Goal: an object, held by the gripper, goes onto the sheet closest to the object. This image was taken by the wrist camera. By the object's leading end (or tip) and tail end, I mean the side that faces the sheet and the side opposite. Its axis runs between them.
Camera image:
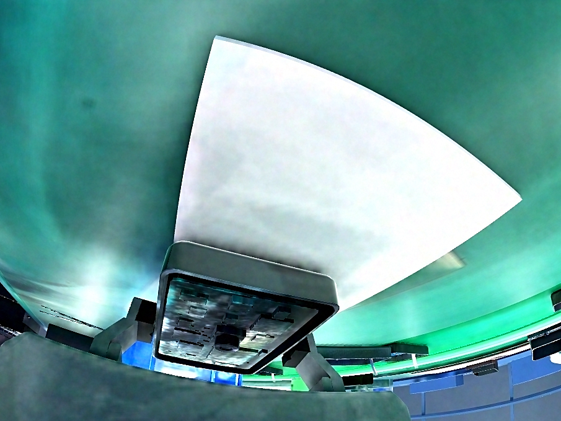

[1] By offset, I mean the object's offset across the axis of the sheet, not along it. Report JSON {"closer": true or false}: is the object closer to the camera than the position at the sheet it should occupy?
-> {"closer": false}

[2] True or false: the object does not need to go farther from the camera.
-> True

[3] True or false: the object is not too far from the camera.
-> False

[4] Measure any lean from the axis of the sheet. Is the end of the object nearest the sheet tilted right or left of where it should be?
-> left

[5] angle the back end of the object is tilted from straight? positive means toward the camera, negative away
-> +11°

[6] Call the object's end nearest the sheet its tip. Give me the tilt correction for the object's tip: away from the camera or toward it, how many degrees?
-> Toward the camera, 11°

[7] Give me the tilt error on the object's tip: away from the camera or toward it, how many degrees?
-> Away from the camera, 11°

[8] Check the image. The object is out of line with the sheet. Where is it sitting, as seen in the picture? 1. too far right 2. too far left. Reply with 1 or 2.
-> 2

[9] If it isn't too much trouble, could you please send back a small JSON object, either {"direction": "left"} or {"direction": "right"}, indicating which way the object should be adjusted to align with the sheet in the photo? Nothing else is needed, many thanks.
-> {"direction": "right"}

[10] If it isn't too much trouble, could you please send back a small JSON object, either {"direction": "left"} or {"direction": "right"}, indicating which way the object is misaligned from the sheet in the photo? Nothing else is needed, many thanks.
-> {"direction": "left"}
